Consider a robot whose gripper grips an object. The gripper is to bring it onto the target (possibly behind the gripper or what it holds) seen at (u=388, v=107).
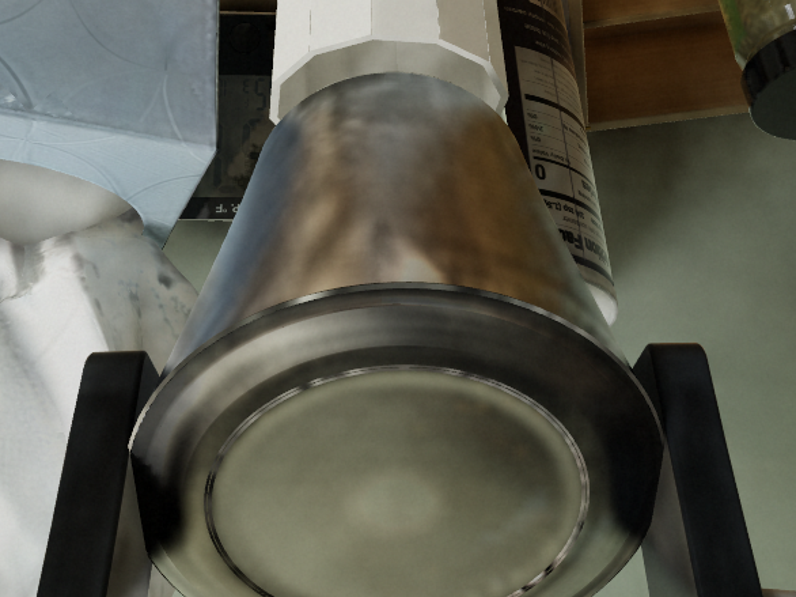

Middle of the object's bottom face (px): [390, 189]
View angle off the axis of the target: 57°
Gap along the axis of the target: 11.9 mm
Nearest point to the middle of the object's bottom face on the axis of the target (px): [390, 166]
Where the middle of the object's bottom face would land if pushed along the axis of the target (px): [389, 131]

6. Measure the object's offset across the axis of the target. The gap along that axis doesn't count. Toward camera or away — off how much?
8.1 mm away from the camera.

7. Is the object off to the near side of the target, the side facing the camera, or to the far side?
far

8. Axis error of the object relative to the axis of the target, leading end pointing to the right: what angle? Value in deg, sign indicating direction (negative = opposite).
0

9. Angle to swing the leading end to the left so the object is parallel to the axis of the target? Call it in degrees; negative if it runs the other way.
0

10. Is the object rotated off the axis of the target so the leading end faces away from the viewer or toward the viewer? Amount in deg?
25° away
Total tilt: 25°
